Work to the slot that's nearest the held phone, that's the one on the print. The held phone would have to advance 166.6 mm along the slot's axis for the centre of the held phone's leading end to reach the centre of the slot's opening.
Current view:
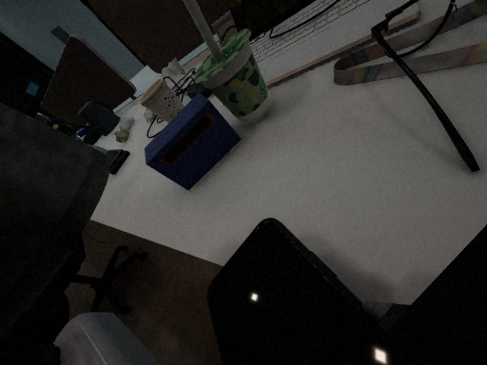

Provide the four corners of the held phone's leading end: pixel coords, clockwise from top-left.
[261, 217], [269, 222], [217, 285], [207, 283]
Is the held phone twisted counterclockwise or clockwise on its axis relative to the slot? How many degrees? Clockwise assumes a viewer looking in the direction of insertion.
5.5° counterclockwise
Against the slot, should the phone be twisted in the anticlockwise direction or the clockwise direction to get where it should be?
clockwise
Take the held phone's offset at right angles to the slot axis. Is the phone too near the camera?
No
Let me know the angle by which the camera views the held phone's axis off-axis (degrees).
48.3
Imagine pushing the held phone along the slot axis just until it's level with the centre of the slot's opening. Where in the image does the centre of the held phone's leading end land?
[191, 158]
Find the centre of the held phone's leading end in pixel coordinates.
[238, 252]
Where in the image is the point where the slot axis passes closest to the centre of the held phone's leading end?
[238, 228]
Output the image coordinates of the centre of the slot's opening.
[187, 140]
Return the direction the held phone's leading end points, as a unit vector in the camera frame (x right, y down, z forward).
[-0.39, -0.37, 0.84]
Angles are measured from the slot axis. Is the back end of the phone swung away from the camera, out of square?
No
